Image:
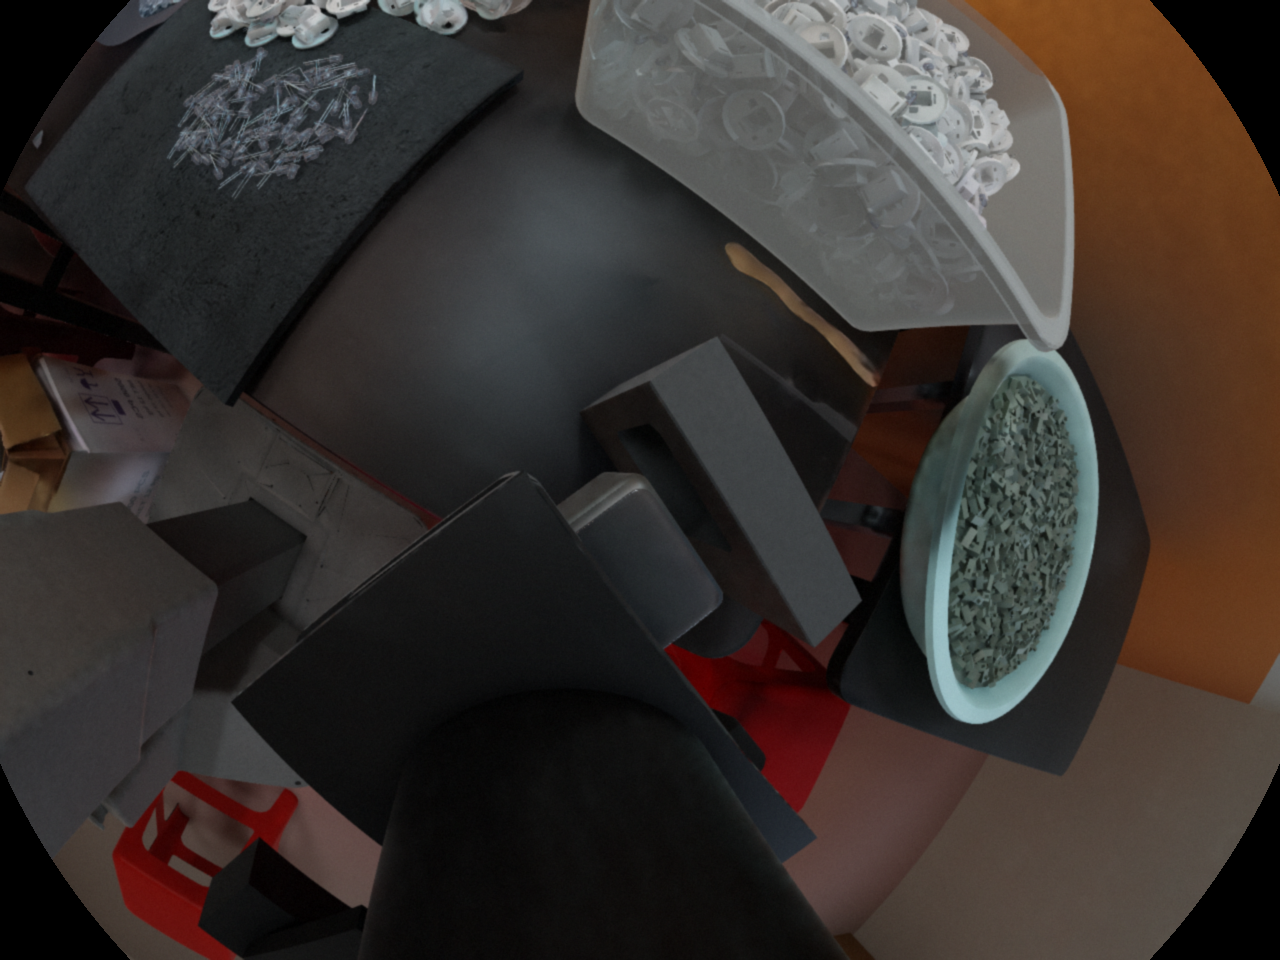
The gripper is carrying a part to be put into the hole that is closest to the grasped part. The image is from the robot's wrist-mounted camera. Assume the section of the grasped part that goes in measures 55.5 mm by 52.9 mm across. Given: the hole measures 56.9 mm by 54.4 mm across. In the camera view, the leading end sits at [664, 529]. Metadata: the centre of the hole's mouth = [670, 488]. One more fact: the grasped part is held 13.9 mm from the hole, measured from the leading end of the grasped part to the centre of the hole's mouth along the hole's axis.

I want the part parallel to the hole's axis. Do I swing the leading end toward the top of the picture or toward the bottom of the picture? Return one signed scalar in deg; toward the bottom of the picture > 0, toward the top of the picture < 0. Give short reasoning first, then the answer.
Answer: Leading end at [664, 529]
20 mm back along its center line: [620, 564]
If it were straight, that would be at [620, 563]
The difference has a component of 0.3 px toward the bottom of the picture
At about 2.85 px/mm, that's 0.3 / 2.85 = 0.1 mm
Its rear end leans asin(0.1 / 20) = 0° that way
Final answer: 0
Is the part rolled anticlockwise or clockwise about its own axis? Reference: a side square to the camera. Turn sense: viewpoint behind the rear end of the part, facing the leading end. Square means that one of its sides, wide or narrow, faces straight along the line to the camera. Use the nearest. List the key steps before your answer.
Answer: Across its leading end, its midline runs from [623, 468] to [702, 584]
Square to the camera, that would run from [619, 471] to [710, 587]
So it's rolled about 19° clockwise
Final answer: Clockwise
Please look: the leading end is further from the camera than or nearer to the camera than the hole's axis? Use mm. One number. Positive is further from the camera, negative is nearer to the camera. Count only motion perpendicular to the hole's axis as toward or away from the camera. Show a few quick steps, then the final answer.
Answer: Leading end at [664, 529], hole at [670, 488]
Gap along the axis ≈ 13.9 mm
Pushed straight in, it lands at [694, 506]
Its miss has a component of 7.8 px nearer to the camera
Scale that way ≈ 0.66 px/mm
Offset = 7.8 / 0.66 = 11.8 mm
Final answer: -11.8
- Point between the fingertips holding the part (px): [536, 619]
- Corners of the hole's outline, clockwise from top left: [613, 429], [653, 423], [739, 558], [682, 533]
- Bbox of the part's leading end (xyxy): [606, 467, 733, 602]
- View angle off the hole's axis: 76°
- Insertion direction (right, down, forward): [0.79, -0.59, 0.20]
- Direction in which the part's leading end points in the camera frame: [0.78, -0.59, 0.21]
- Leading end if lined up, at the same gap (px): [642, 509]
